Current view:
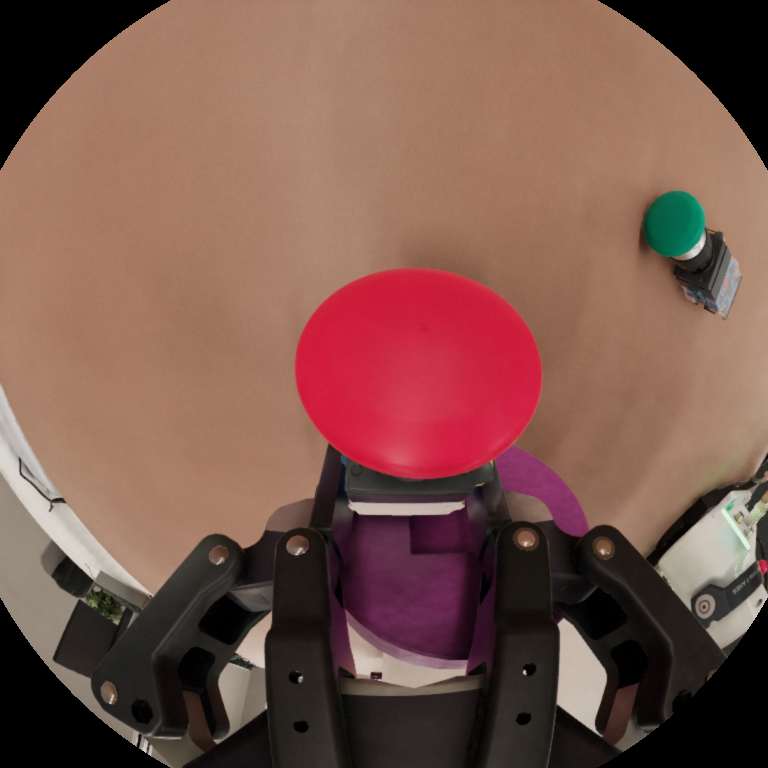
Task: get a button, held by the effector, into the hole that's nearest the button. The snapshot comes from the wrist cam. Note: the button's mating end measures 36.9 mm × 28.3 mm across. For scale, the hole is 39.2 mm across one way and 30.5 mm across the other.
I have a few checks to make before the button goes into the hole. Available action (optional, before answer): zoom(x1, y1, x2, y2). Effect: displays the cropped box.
zoom(170, 210, 620, 660)
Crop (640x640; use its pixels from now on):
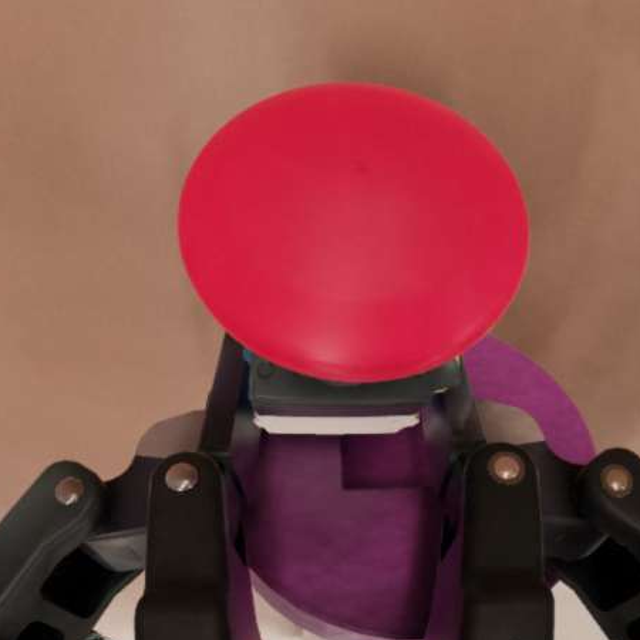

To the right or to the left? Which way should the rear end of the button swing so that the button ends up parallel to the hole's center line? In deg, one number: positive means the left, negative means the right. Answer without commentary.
+5

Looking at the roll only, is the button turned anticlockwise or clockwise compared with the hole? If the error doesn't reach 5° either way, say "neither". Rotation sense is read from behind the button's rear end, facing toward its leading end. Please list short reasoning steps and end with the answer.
Across its leading end, its midline runs from [271, 381] to [392, 382]
Matched to the hole, that would run from [271, 382] to [392, 381]
So it's rolled about 0°
Answer: neither

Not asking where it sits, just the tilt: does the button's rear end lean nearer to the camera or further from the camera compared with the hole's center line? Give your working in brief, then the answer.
If it were straight, the button would be seen about 43° from end-on
It's seen about 15° from end-on
Its rear end leans 43 - 15 = 28° nearer to the camera, so its leading end points further from the camera
Answer: nearer

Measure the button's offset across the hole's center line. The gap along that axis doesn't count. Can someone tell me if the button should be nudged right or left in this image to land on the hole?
It should be nudged right.

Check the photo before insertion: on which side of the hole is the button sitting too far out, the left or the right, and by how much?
The left, 24.1 mm

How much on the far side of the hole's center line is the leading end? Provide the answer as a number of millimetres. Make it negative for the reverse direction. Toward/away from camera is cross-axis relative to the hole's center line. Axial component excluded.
+7.9

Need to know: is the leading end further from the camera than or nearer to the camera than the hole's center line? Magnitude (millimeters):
7.9 mm further

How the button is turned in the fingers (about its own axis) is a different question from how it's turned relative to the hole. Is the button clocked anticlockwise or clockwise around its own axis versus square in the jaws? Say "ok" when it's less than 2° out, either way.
ok
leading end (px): [332, 382]
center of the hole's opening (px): [416, 436]
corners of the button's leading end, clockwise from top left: [273, 332], [389, 333], [395, 434], [268, 434]
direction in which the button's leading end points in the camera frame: [0.02, 0.54, 0.84]
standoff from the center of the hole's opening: 6.5 mm
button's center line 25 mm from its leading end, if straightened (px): [337, 307]
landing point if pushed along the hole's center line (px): [330, 398]
